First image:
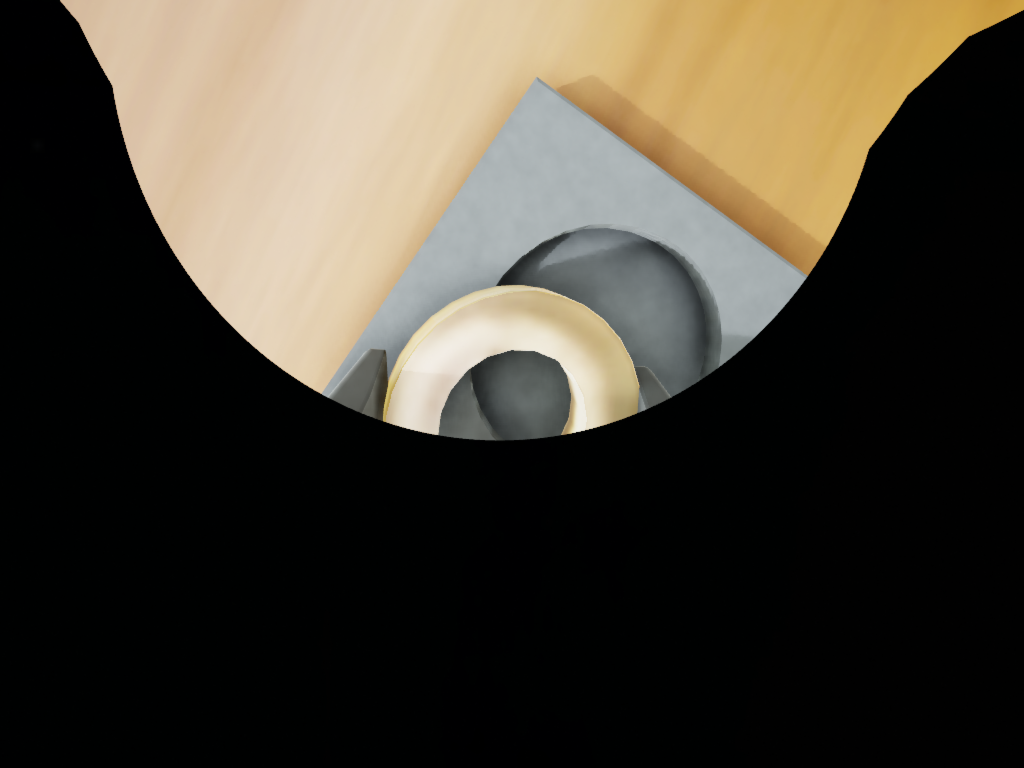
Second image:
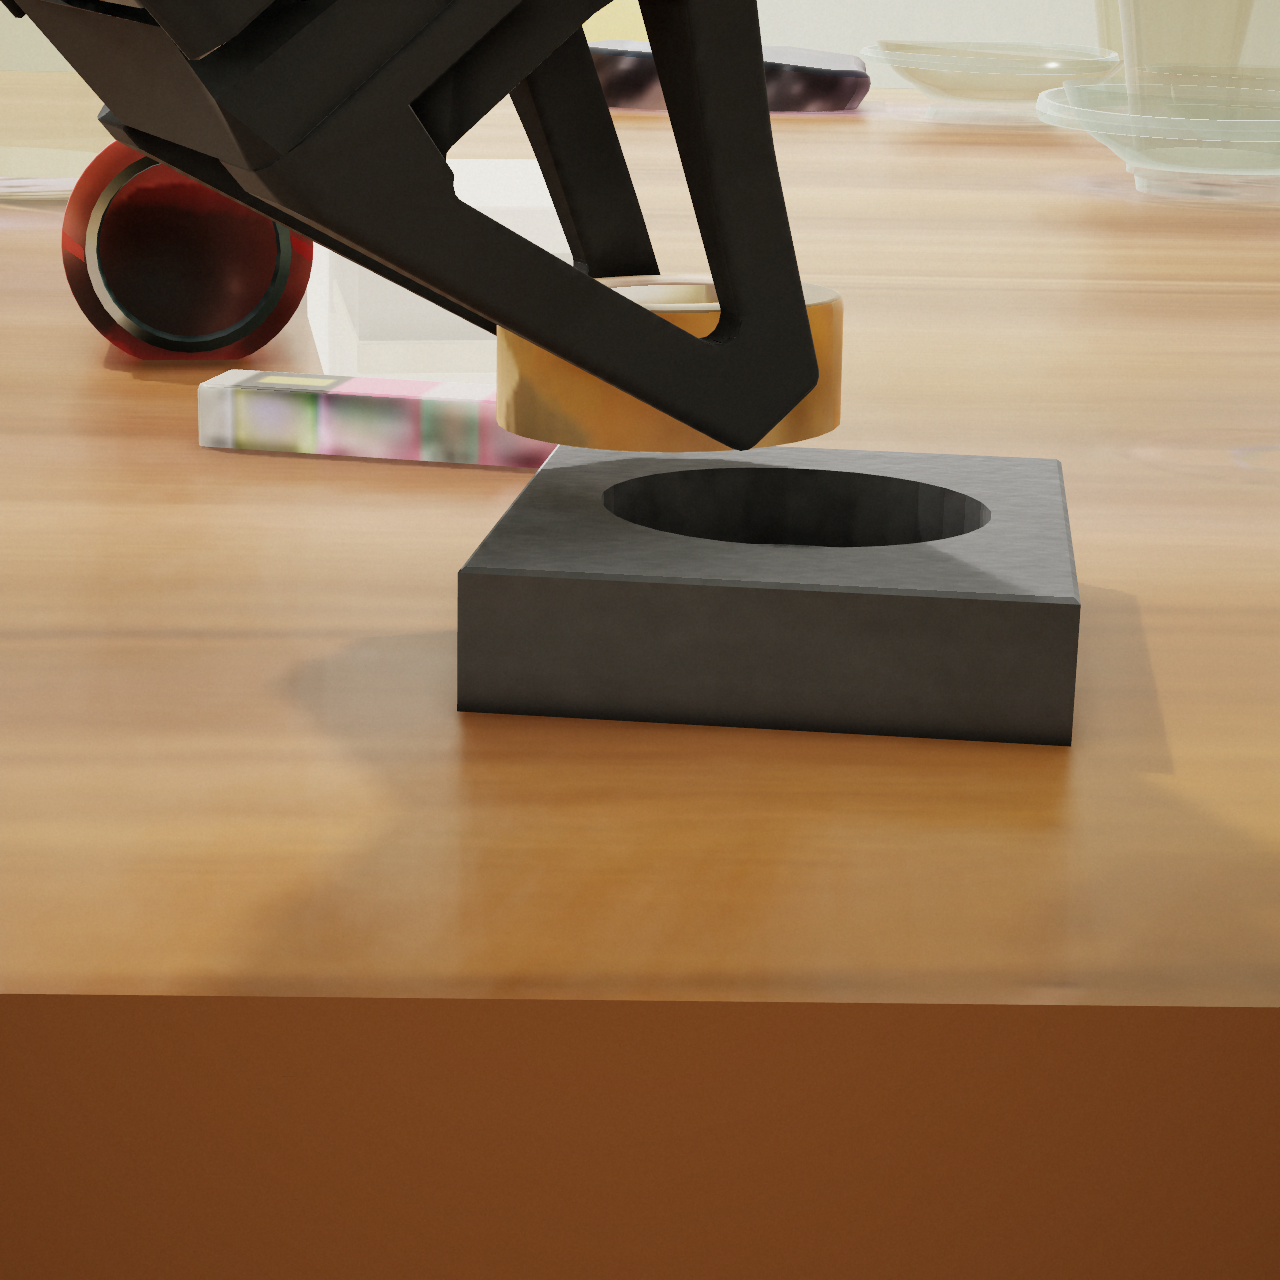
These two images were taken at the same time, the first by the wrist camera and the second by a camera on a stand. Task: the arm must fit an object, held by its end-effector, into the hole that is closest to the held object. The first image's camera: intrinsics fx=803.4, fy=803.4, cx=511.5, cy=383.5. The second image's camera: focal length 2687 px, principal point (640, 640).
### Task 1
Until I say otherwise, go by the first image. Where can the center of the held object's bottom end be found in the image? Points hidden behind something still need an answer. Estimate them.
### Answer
(501, 407)
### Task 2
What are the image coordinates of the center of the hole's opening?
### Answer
(595, 353)
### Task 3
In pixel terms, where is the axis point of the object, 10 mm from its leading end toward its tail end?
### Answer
(502, 417)
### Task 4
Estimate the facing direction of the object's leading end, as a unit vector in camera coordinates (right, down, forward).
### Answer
[-0.03, -0.15, 0.99]
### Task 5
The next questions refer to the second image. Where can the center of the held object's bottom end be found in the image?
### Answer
(667, 420)
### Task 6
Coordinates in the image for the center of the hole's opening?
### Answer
(794, 504)
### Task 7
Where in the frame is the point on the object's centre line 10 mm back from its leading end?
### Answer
(667, 347)
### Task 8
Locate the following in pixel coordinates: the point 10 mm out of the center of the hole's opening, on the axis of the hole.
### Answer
(797, 430)
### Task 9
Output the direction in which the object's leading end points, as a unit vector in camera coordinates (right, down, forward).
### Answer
[0.01, 0.96, 0.28]
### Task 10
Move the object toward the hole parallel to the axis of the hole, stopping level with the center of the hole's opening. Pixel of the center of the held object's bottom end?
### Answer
(666, 482)
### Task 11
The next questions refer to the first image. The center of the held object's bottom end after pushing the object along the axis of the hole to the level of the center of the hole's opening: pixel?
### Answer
(500, 400)
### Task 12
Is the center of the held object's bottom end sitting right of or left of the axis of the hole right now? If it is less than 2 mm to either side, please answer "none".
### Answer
Left
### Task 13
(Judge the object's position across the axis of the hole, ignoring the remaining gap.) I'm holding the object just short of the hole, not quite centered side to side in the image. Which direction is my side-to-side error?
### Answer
Leftward.
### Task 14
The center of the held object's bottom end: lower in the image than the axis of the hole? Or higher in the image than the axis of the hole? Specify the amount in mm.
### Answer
9.3 mm lower
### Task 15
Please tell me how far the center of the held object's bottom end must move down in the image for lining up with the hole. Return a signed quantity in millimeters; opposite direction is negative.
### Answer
-9.3
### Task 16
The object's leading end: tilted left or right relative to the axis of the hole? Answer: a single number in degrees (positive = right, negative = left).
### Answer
0
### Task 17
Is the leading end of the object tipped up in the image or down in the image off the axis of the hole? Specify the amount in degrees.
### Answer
2 degrees up
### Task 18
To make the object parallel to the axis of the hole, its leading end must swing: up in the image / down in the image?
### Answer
Down
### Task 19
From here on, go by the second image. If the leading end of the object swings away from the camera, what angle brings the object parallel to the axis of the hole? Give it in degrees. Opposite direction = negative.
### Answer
-1
